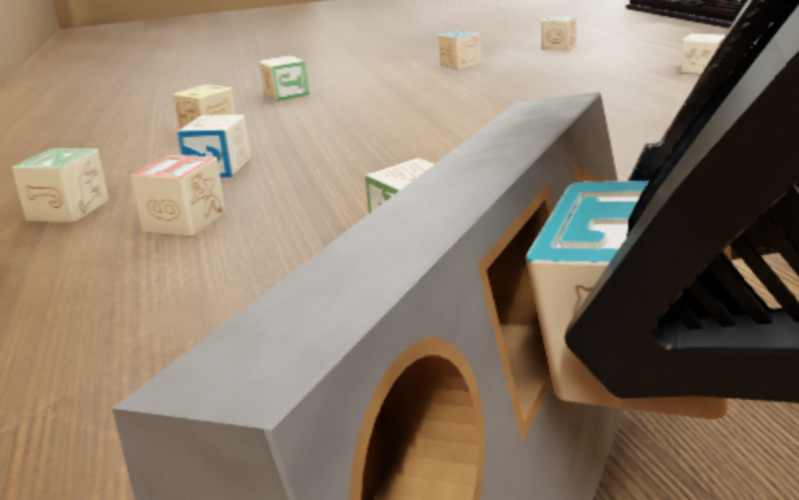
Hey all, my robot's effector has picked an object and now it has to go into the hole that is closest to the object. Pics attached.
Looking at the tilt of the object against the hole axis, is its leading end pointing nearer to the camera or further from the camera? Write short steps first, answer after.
If it were straight, the object would be seen about 69° from end-on
It's seen about 71° from end-on
Its tail end leans 71 - 69 = 2° further from the camera, so its leading end points nearer to the camera
Final answer: Nearer
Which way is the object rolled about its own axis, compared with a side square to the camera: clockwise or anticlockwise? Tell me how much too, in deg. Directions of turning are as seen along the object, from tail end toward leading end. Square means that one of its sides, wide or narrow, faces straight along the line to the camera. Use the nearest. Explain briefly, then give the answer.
Across its leading end, its midline runs from (547, 217) to (573, 347)
Square to the camera, that would run from (562, 208) to (559, 364)
So it's rolled about 35° anticlockwise
Final answer: Anticlockwise, 35°
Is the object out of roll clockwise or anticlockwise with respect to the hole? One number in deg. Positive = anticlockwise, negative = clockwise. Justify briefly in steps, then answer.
Across its leading end, its midline runs from (547, 217) to (573, 347)
Matched to the hole, that would run from (549, 214) to (571, 351)
So it's rolled about 5° anticlockwise
Final answer: 5
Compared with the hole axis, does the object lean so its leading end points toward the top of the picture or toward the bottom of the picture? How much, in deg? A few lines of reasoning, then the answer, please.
Leading end at (561, 284)
10 mm back along its center line: (611, 287)
If it were straight, that would be at (611, 284)
The difference has a component of 2.4 px toward the bottom of the picture
At about 5.45 px/mm, that's 2.4 / 5.45 = 0.4 mm
Its tail end leans asin(0.4 / 10) = 2° that way, so its leading end points toward the top of the picture
Final answer: Up, 2°
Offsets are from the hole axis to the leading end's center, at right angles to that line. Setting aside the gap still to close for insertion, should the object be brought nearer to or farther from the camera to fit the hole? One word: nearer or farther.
farther
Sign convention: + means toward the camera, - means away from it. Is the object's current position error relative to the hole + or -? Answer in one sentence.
The error is +.
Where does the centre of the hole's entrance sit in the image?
(535, 302)
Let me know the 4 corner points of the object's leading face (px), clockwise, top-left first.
(569, 181), (591, 304), (551, 399), (521, 259)
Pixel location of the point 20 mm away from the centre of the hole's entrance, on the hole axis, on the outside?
(633, 304)
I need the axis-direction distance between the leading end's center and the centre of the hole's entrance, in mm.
6.4 mm
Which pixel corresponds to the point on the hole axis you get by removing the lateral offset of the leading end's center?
(565, 303)
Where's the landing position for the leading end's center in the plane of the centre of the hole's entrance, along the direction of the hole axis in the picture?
(530, 284)
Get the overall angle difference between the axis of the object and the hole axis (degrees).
3°
